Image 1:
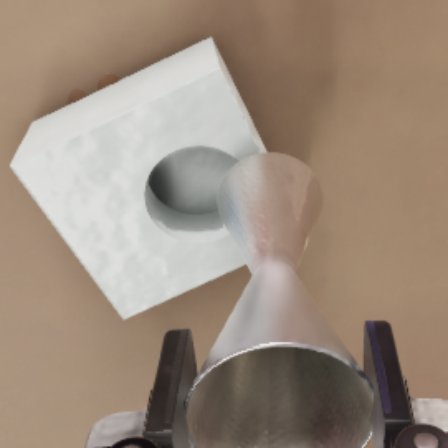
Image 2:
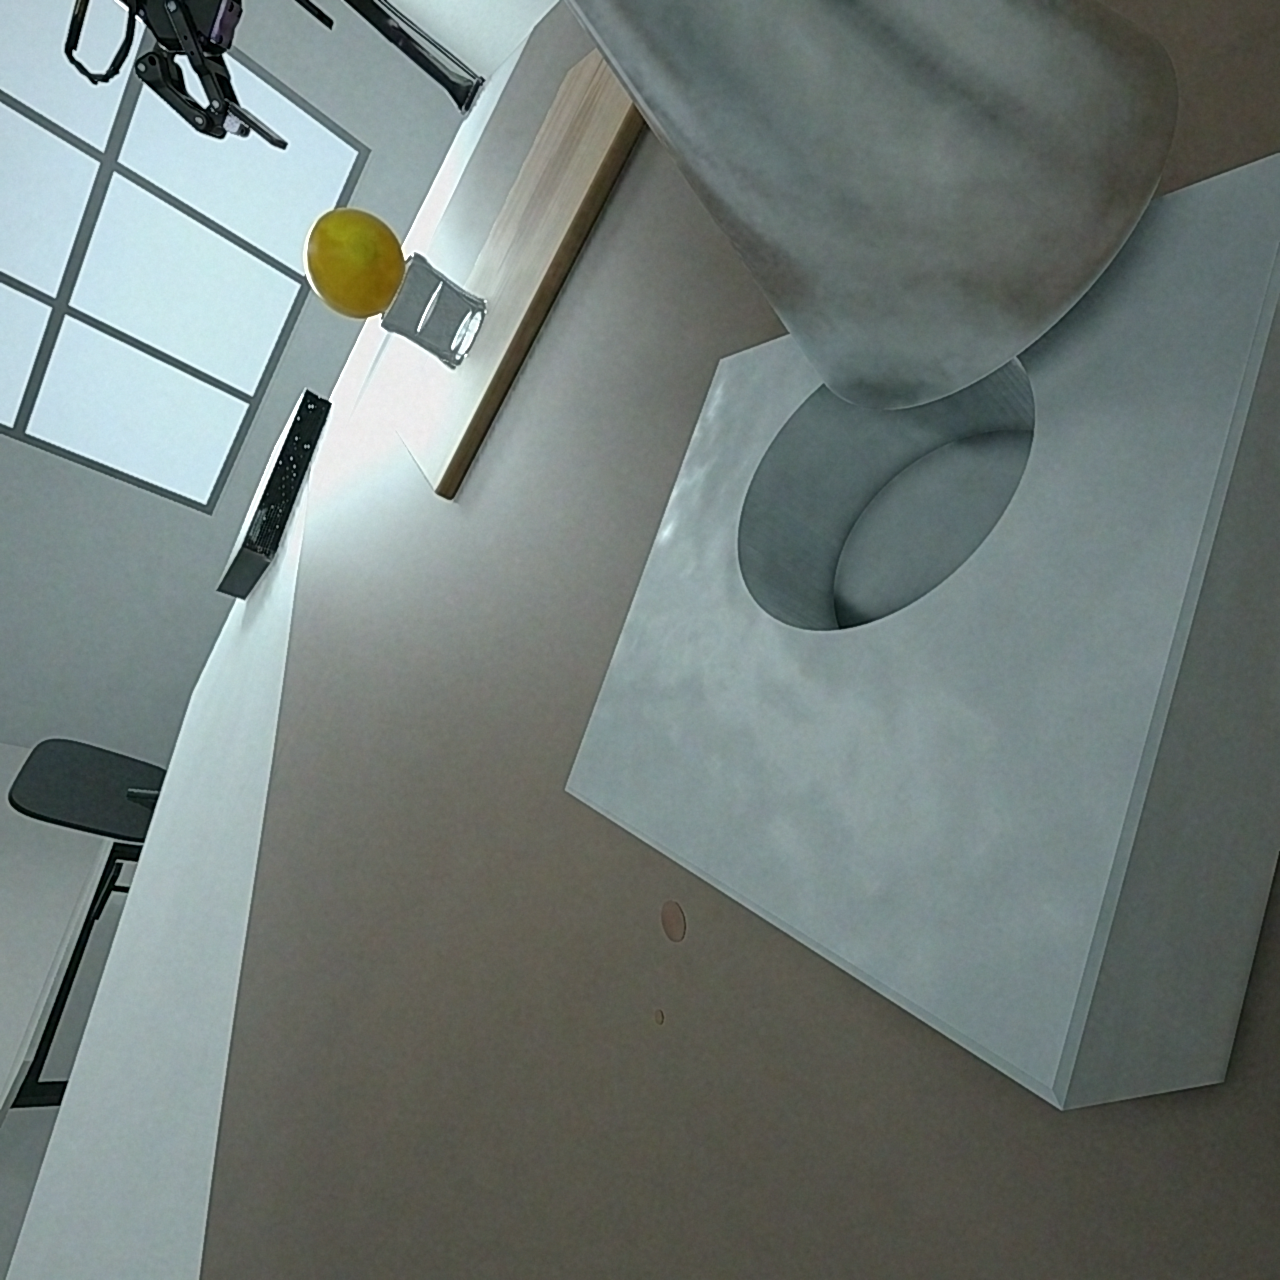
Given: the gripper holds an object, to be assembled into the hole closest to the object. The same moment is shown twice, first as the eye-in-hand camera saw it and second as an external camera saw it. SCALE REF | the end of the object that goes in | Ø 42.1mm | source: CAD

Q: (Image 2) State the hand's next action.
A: Tilt the object's rear end 6° to the right and 3° further from the camera, pivoting on its leading end. Move the object 25.7 mm to the left and 10.2 mm nearer to the camera. Then slide it straight in.
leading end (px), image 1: (270, 201)
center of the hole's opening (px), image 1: (199, 196)
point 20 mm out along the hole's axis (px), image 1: (201, 219)
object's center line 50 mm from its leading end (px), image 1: (273, 270)
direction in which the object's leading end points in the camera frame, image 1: [-0.05, -0.51, 0.86]
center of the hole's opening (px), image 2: (858, 479)
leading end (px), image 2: (956, 235)
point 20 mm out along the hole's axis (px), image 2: (761, 398)
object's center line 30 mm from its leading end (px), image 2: (776, 52)
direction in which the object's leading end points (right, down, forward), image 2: [0.81, 0.23, 0.53]
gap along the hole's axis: 9.2 mm
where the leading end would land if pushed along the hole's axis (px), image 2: (991, 285)
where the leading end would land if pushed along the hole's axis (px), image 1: (267, 191)
